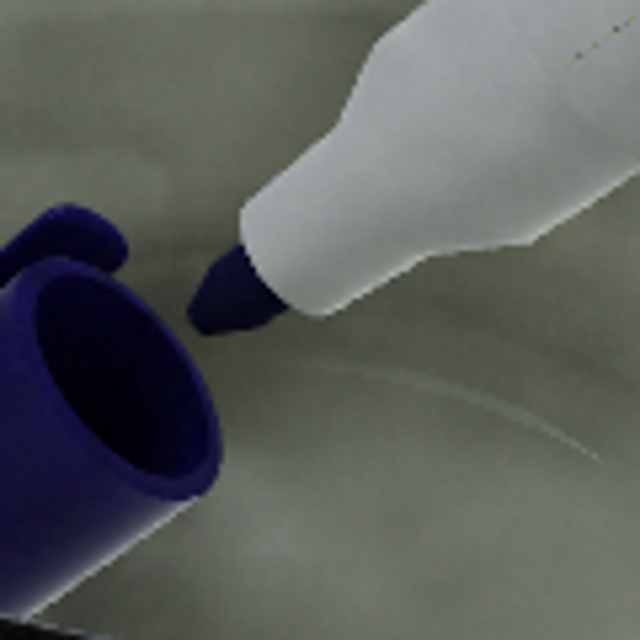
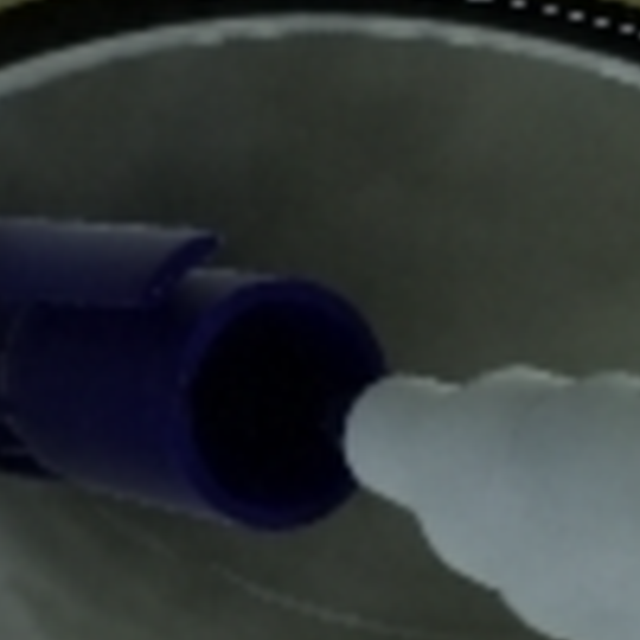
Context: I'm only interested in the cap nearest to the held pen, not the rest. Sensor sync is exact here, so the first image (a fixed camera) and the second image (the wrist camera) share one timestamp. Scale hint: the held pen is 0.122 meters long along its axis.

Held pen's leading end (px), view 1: [194, 324]
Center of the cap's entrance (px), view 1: [123, 374]
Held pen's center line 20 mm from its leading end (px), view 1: [467, 130]
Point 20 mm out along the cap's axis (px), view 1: [390, 169]
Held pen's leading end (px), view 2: [331, 410]
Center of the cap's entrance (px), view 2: [283, 404]
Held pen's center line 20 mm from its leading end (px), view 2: [512, 477]
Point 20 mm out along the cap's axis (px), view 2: [455, 433]
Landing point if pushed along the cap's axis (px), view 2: [286, 403]
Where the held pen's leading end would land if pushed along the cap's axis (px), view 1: [126, 376]

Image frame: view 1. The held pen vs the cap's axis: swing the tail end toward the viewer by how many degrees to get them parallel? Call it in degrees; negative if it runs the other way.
-6

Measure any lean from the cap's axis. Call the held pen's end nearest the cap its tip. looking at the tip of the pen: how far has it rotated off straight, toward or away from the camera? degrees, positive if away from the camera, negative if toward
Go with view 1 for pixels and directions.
+6°

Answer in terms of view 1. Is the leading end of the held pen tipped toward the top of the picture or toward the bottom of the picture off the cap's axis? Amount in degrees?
2 degrees up

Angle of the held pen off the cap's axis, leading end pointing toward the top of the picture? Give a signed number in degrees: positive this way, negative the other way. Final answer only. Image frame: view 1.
+2
